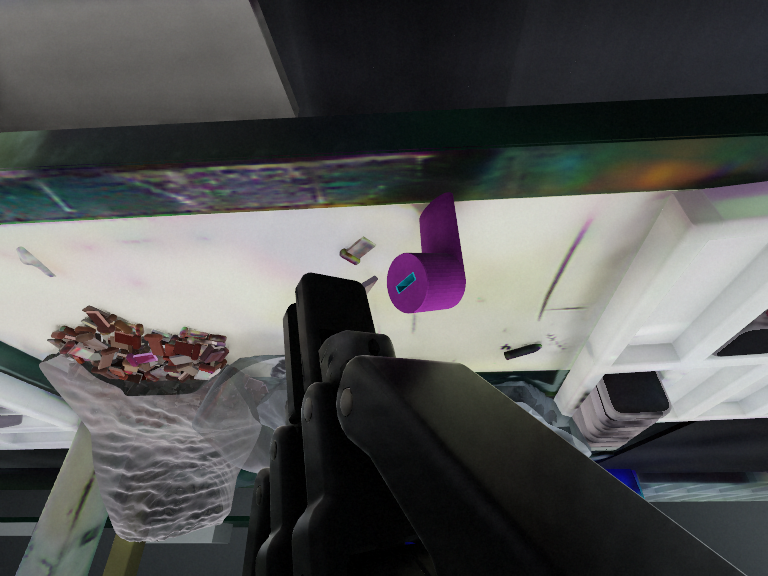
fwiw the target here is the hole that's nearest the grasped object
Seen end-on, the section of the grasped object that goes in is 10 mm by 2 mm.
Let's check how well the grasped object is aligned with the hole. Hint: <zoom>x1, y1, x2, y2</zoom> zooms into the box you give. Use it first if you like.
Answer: <zoom>330, 250, 430, 350</zoom>
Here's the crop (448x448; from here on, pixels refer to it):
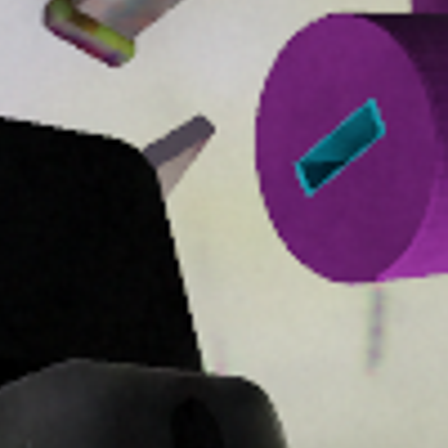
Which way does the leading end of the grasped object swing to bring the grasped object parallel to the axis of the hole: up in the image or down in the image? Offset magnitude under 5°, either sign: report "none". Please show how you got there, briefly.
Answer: Leading end at (182, 159)
10 mm back along its center line: (110, 204)
If it were straight, that would be at (82, 164)
The difference has a component of 41.4 px down in the image
At about 12.56 px/mm, that's 41.4 / 12.56 = 3.3 mm
Its rear end leans asin(3.3 / 10) = 19° that way, so its leading end points up in the image
Final answer: down
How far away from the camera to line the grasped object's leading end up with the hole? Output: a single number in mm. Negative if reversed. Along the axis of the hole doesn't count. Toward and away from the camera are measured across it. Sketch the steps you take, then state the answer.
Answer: Leading end at (182, 159), hole at (339, 148)
Gap along the axis ≈ 19.4 mm
Pushed straight in, it lands at (353, 150)
Its miss has a component of 14.3 px closer to the camera
Scale that way ≈ 7.39 px/mm
Offset = 14.3 / 7.39 = 1.9 mm
Final answer: 1.9
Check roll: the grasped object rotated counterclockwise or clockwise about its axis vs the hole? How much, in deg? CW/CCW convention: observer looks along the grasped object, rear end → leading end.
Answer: counterclockwise, 10°
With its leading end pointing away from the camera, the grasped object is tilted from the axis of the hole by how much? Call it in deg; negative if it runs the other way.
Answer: 15
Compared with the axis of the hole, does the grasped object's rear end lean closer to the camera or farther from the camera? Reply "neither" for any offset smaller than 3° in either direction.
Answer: closer
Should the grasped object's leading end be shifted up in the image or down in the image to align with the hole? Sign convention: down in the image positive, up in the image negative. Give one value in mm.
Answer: -0.2
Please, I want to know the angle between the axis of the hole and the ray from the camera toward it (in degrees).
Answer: 48°
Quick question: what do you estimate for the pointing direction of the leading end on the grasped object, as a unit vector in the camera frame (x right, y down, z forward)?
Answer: [0.55, -0.36, 0.75]
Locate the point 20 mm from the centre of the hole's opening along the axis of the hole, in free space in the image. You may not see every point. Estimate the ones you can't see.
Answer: (163, 157)
